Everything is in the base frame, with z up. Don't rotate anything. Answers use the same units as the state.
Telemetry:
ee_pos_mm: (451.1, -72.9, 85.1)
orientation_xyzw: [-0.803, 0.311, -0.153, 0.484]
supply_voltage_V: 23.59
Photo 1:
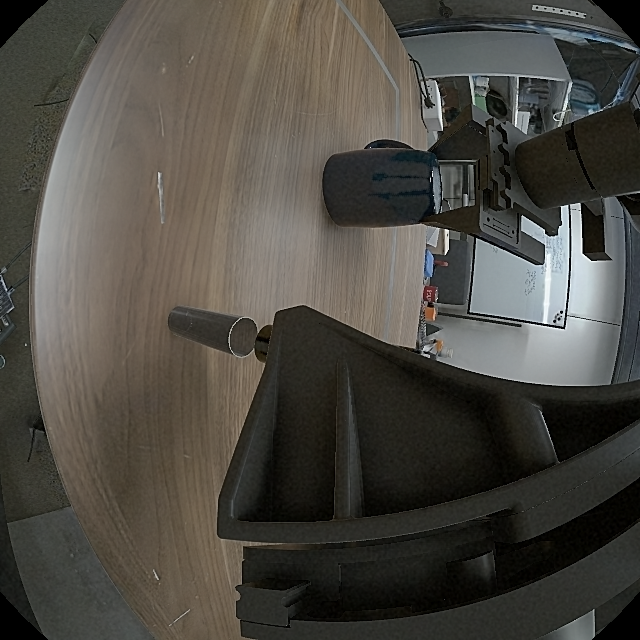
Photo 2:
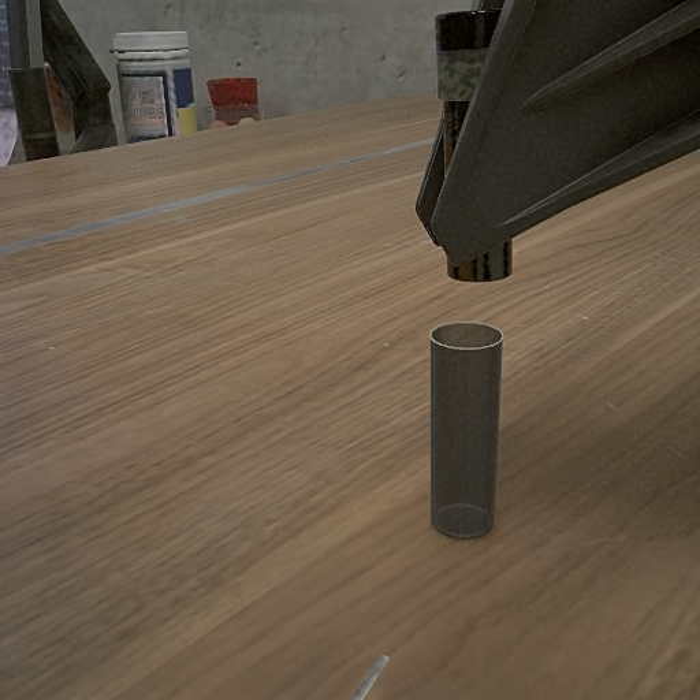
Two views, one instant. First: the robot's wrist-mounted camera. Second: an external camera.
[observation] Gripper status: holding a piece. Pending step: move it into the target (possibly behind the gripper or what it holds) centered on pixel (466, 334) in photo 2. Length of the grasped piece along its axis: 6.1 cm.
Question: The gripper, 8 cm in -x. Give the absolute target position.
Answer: (371.1, -72.9, 85.1)
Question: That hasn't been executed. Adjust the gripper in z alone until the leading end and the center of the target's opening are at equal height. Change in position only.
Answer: (0.0, 0.0, -17.1)
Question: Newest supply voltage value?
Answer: 23.59 V
